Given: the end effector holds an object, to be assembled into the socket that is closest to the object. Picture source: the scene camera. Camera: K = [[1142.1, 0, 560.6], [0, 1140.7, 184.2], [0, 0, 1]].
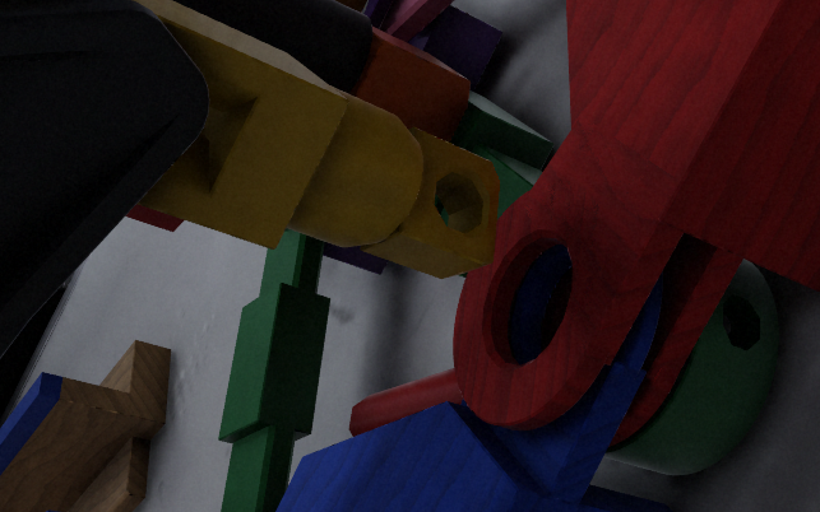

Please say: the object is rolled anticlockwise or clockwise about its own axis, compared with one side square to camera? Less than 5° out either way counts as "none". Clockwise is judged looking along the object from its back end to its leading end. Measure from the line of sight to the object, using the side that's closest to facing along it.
anticlockwise

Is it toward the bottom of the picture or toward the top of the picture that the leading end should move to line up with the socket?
down

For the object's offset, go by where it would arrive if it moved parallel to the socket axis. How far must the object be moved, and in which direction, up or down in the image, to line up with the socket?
7 mm down

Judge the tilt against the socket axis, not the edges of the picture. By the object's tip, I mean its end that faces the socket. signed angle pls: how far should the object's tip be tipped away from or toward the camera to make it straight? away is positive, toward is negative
-4°

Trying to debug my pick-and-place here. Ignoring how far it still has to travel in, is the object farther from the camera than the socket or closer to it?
Farther

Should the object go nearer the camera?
Yes

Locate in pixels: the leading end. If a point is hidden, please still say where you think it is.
(483, 226)

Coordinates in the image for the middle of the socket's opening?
(525, 298)

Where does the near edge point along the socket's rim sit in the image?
(562, 313)

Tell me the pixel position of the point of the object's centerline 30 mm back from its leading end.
(292, 150)

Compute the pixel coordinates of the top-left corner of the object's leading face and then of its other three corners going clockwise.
(470, 189), (505, 174), (497, 266), (461, 279)

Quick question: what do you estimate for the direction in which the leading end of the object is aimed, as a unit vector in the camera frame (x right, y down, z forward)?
[0.73, 0.33, 0.60]

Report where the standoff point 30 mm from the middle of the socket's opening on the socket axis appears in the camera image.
(337, 230)

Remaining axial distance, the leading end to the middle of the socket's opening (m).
0.010 m

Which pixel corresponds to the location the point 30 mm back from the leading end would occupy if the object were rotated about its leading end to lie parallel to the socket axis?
(284, 148)

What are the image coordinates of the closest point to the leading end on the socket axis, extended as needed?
(468, 277)

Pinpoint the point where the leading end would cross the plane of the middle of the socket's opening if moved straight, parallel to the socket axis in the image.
(539, 248)
